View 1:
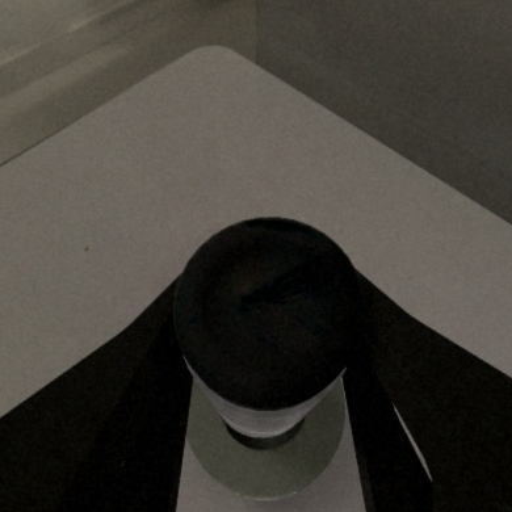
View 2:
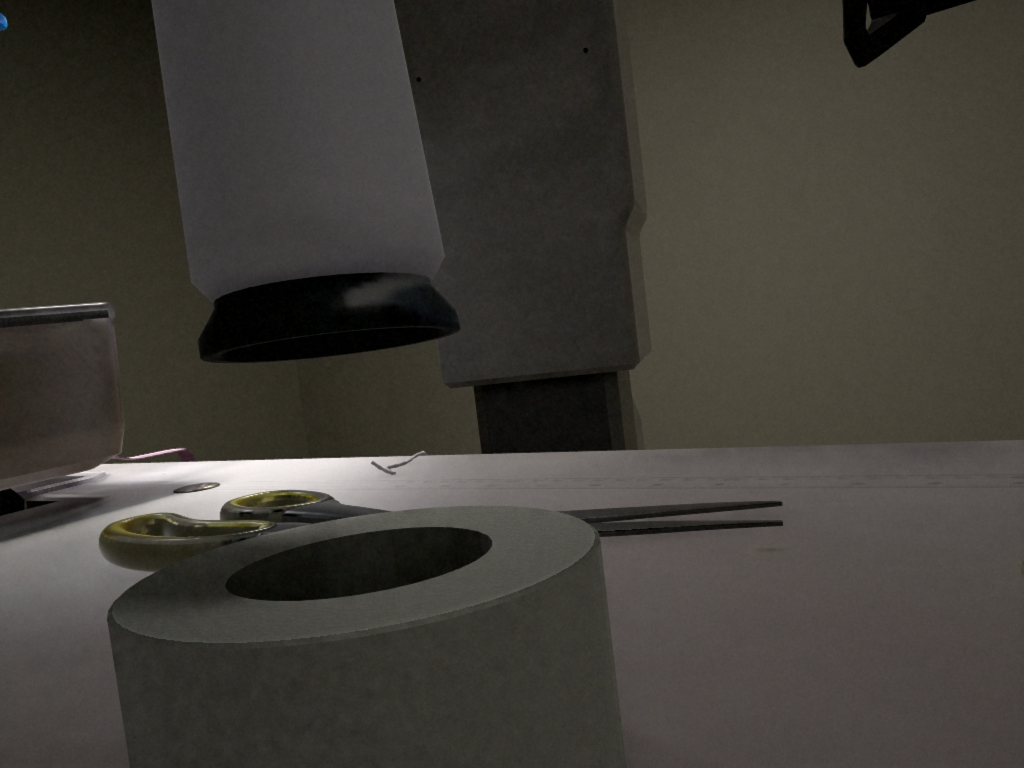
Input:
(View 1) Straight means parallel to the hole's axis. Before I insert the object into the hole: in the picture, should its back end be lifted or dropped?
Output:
Lifted
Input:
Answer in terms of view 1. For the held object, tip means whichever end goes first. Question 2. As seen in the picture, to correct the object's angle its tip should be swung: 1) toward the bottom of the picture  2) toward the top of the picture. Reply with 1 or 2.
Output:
1
